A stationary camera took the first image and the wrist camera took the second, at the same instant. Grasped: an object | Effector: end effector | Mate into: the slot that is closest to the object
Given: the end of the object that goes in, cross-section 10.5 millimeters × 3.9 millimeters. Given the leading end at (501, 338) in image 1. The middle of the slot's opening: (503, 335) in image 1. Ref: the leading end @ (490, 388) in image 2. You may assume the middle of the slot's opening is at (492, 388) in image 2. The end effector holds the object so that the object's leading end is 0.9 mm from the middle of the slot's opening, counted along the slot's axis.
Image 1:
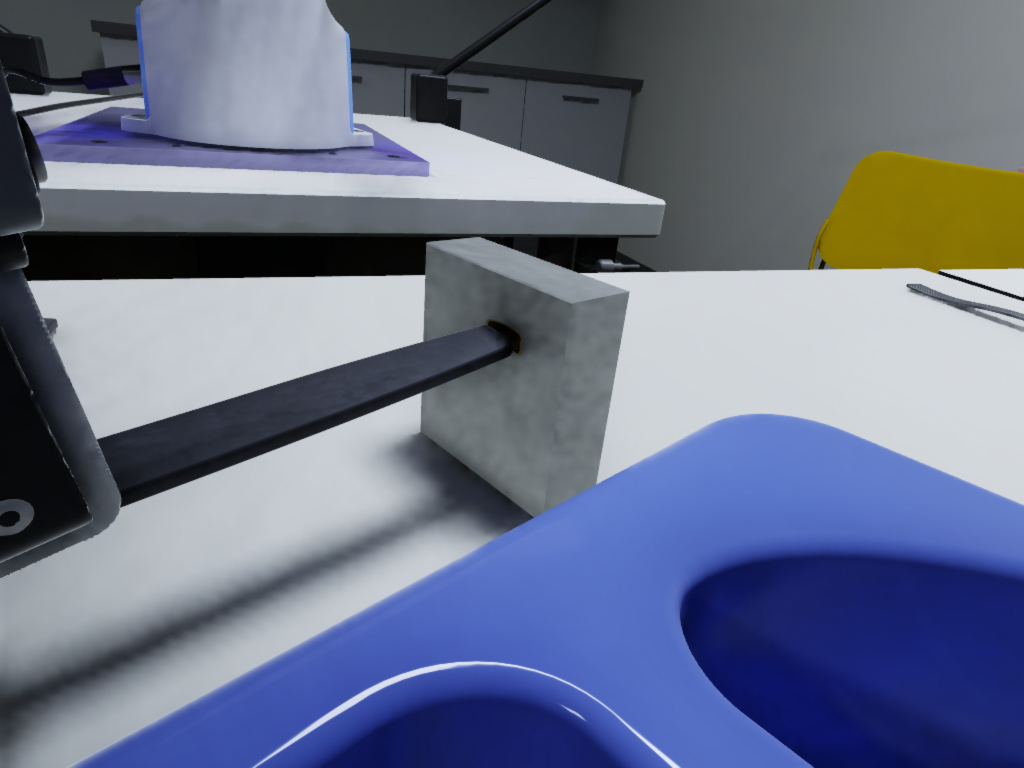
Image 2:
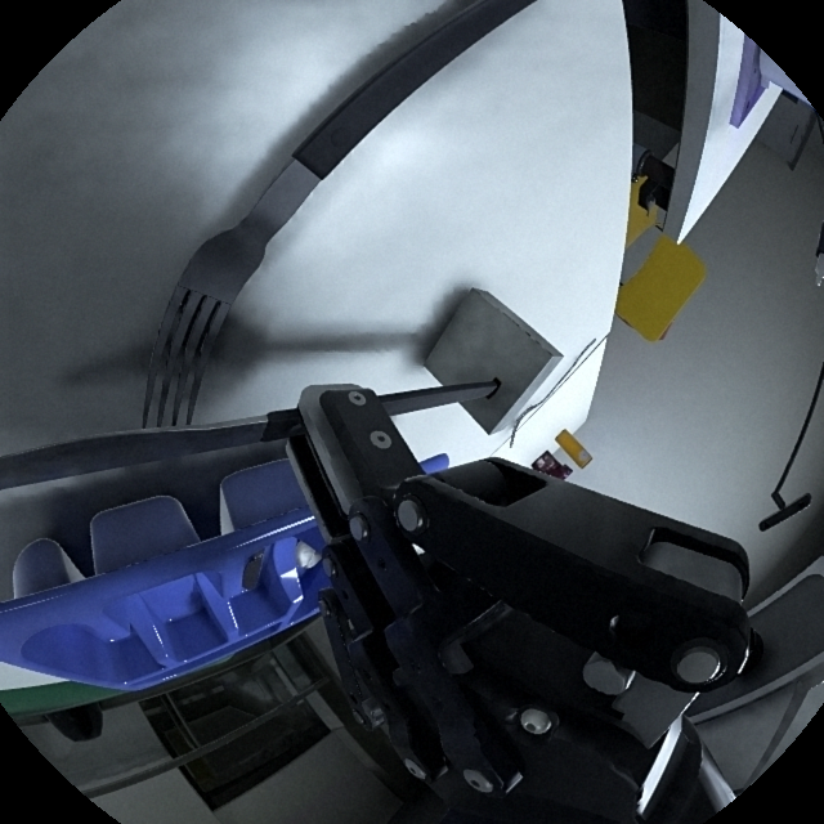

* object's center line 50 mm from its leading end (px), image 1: (297, 405)
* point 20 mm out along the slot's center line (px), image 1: (431, 351)
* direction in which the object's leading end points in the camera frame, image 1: [0.72, -0.29, 0.63]
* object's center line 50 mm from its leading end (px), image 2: (420, 400)
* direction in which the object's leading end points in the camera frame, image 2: [0.71, -0.14, 0.69]
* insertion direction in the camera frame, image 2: [0.66, -0.14, 0.74]
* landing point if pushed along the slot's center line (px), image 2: (491, 388)
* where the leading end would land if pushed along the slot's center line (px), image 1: (504, 337)
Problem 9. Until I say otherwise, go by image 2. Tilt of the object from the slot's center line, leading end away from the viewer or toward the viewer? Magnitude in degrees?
toward, 4°
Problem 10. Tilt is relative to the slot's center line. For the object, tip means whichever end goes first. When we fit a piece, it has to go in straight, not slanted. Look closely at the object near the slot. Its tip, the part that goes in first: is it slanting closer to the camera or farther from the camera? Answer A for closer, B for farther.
A
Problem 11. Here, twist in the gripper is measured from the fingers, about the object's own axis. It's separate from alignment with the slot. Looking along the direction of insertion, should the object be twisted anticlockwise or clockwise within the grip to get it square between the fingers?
anticlockwise
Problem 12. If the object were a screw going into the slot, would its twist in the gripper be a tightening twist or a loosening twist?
It would be a tightening twist of 13 degrees.
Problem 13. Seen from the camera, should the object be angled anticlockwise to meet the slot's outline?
Yes
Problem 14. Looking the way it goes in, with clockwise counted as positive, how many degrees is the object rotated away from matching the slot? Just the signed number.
+13
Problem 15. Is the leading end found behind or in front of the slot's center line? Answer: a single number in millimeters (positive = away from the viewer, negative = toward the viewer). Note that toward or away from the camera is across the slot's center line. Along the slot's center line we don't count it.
0.6
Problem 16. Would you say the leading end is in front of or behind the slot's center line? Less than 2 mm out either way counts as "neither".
neither
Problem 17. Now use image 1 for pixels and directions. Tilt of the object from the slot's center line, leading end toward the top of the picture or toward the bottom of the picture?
up
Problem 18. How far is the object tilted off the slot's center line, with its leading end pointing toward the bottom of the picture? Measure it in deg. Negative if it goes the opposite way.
-4
